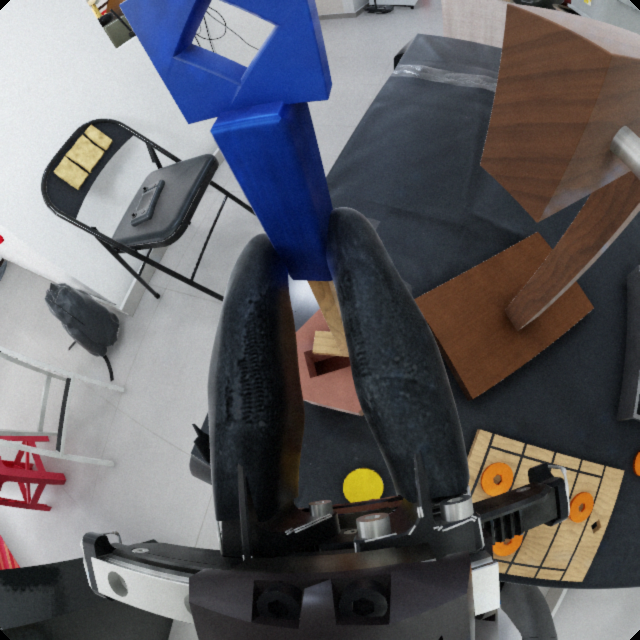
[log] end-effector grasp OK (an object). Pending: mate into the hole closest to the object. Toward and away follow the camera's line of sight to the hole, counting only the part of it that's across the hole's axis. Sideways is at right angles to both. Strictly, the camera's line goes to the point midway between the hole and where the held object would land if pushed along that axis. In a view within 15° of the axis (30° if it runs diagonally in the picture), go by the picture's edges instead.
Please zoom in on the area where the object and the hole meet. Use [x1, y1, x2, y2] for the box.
[260, 170, 500, 410]
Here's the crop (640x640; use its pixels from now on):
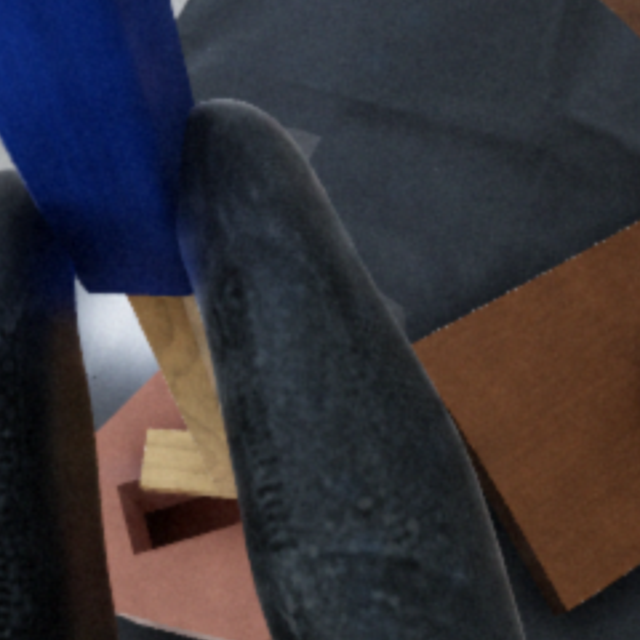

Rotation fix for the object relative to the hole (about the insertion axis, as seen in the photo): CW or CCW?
CCW

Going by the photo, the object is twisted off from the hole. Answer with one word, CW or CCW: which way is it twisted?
CW

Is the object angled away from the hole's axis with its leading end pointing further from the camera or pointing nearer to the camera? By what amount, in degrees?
1° further

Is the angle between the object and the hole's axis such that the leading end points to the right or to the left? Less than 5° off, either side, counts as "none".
none

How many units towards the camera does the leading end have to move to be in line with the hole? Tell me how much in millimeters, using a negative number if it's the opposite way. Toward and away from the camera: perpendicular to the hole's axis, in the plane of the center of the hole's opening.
1.0

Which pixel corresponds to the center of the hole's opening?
(216, 492)

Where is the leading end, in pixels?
(236, 469)

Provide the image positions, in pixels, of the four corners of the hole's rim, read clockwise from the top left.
(116, 485), (297, 428), (320, 497), (133, 555)

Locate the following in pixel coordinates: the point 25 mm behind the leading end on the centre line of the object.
(226, 438)

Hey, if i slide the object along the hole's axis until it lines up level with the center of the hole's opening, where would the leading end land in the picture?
(239, 477)
